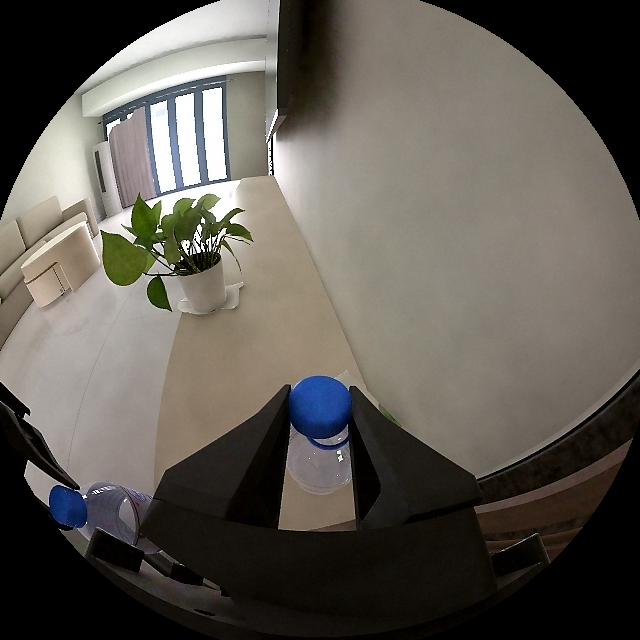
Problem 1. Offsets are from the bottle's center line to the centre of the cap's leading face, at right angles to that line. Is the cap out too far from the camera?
No

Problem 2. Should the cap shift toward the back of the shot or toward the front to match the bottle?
Toward the back

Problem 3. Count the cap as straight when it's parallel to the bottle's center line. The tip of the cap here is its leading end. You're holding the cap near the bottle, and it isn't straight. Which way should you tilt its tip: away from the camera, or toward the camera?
away

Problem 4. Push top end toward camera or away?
toward

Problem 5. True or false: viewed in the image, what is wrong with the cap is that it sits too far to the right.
False

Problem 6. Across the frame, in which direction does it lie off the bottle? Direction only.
left

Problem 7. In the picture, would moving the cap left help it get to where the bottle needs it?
No
